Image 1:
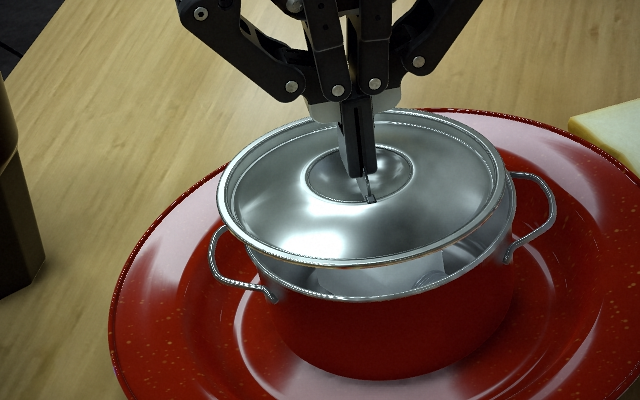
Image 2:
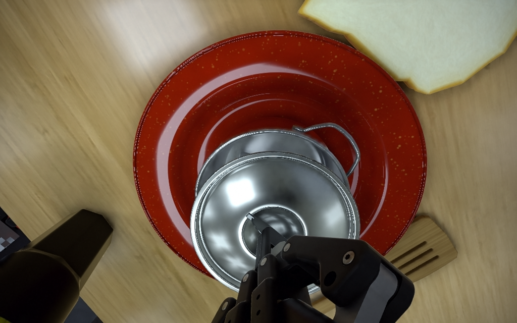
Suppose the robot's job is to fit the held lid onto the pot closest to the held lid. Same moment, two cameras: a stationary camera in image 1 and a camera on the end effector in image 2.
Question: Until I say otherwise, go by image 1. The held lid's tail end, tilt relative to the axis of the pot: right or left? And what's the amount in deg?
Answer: 3.8° right
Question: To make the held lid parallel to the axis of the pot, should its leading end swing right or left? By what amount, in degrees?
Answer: 3.8° right
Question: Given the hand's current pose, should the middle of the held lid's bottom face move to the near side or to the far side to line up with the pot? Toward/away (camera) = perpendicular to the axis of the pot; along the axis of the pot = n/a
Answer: far side
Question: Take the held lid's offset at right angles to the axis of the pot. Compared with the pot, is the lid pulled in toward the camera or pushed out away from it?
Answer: Pulled in
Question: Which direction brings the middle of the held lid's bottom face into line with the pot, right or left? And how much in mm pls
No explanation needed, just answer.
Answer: 5.5 mm right
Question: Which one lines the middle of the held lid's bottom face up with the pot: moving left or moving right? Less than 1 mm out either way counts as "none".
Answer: right
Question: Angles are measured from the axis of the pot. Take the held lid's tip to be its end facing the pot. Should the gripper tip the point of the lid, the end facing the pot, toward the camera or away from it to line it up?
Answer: Away from it
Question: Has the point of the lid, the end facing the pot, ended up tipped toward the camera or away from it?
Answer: Toward the camera
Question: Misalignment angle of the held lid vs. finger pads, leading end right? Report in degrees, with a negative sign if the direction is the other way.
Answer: -0.4
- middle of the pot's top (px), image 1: (376, 205)
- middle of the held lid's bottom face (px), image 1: (361, 190)
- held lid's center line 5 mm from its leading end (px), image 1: (360, 180)
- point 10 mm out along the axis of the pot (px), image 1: (373, 187)
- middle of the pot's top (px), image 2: (271, 204)
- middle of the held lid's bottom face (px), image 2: (273, 228)
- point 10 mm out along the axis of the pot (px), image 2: (271, 211)
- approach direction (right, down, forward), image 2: [0.05, -0.40, 0.91]
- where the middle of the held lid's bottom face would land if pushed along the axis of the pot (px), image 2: (273, 215)
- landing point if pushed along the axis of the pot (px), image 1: (366, 220)
